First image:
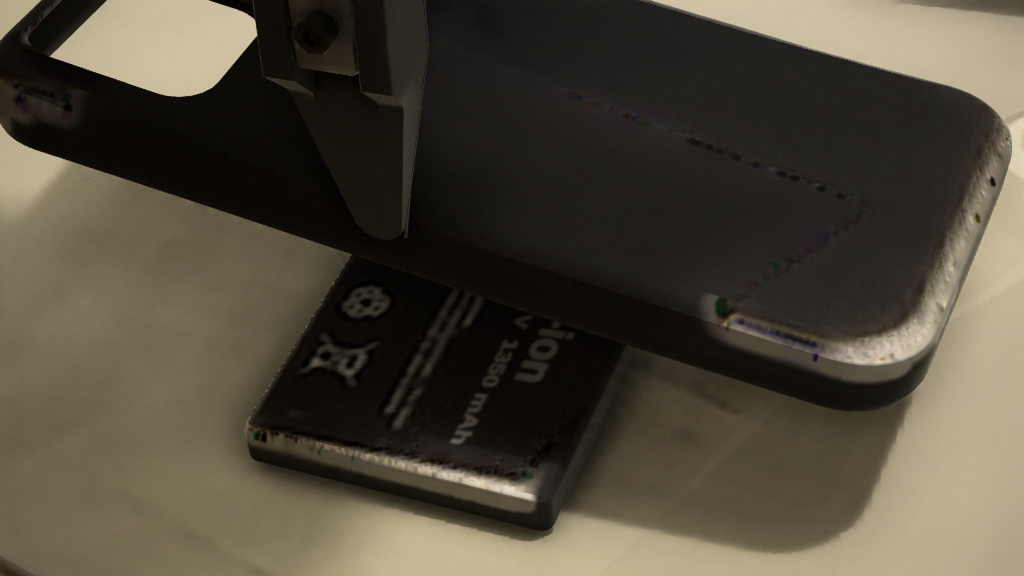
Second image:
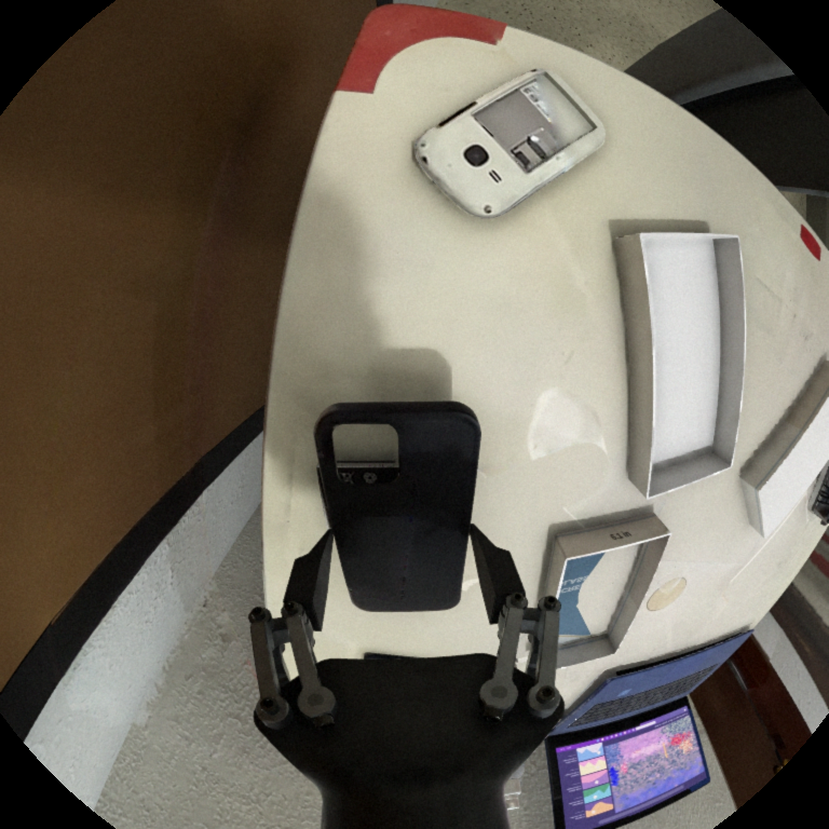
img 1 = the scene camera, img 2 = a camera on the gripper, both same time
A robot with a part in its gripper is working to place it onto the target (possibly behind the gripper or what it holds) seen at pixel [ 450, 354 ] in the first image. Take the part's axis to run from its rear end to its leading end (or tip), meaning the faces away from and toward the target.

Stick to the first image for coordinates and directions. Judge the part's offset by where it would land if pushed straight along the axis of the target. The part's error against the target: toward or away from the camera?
Away
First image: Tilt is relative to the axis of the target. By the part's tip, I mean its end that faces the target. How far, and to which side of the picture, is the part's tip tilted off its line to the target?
9° to the left
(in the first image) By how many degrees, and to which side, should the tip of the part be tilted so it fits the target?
9° to the right
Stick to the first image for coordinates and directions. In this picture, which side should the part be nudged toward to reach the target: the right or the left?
It should be nudged toward the left.
